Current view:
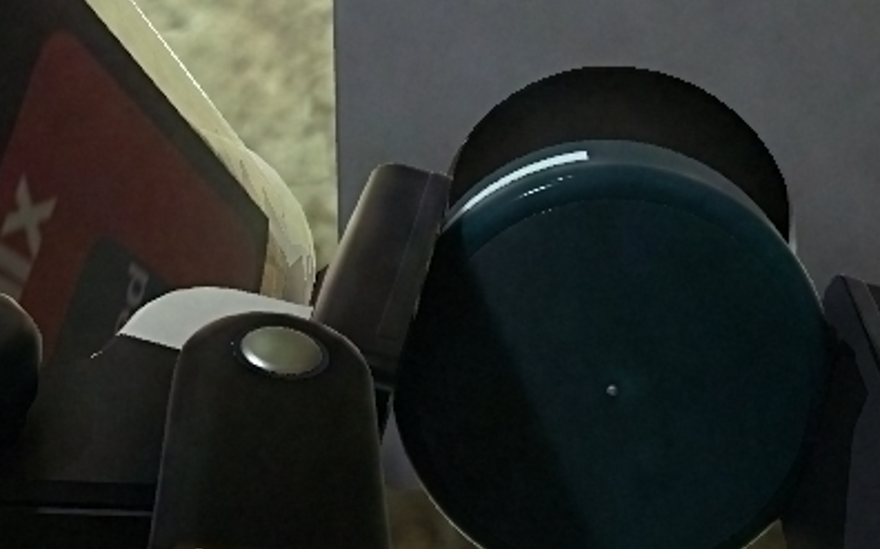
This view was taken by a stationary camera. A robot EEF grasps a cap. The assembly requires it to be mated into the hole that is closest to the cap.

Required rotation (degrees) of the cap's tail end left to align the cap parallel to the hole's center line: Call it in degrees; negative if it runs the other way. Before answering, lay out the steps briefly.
Leading end at (603, 335)
10 mm back along its center line: (609, 372)
If it were straight, that would be at (597, 375)
The difference has a component of 11.4 px right
At about 10.84 px/mm, that's 11.4 / 10.84 = 1.1 mm
Its tail end leans asin(1.1 / 10) = 6° that way, so its leading end points left
Final answer: 6
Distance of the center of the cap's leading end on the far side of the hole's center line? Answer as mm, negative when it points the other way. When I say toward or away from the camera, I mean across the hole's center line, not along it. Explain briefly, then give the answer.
Leading end at (603, 335), hole at (612, 243)
Gap along the axis ≈ 28.9 mm
Pushed straight in, it lands at (616, 248)
Its miss has a component of 4.2 px to the far side
Scale that way ≈ 7.75 px/mm
Offset = 4.2 / 7.75 = 0.5 mm
Final answer: 0.5
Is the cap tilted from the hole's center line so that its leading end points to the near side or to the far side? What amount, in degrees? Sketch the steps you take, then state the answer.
Leading end at (603, 335)
10 mm back along its center line: (609, 372)
If it were straight, that would be at (597, 375)
The difference has a component of 5.4 px to the near side
At about 10.04 px/mm, that's 5.4 / 10.04 = 0.5 mm
Its tail end leans asin(0.5 / 10) = 3° that way, so its leading end points to the far side
Final answer: far side, 3 degrees
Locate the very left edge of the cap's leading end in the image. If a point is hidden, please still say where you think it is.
(405, 306)
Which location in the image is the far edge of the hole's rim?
(585, 408)
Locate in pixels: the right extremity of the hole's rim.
(794, 274)
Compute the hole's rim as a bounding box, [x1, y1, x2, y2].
[436, 66, 796, 411]
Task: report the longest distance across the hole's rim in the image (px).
363 px
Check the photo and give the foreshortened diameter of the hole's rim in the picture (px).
342 px
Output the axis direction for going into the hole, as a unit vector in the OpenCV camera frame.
[0.15, -0.20, 0.97]
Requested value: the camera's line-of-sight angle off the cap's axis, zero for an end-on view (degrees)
20 degrees
